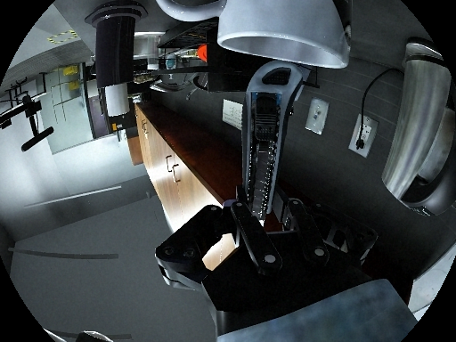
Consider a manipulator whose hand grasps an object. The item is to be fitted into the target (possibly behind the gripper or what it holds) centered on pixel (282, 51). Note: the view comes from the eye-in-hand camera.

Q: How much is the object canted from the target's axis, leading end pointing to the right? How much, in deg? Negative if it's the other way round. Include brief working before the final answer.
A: Leading end at [281, 60]
50 mm back along its center line: [277, 123]
If it were straight, that would be at [272, 122]
The difference has a component of 5.6 px to the right
At about 1.25 px/mm, that's 5.6 / 1.25 = 4.5 mm
Its back end leans asin(4.5 / 50) = 5° that way, so its leading end points to the left
So: -5
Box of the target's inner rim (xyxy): [222, 36, 342, 66]
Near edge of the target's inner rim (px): [284, 38]
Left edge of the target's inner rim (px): [225, 46]
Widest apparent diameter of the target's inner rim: 121 px
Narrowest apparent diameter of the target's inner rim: 20 px
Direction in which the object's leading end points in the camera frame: [-0.01, -0.86, -0.51]
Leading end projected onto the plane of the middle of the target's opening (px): [281, 54]
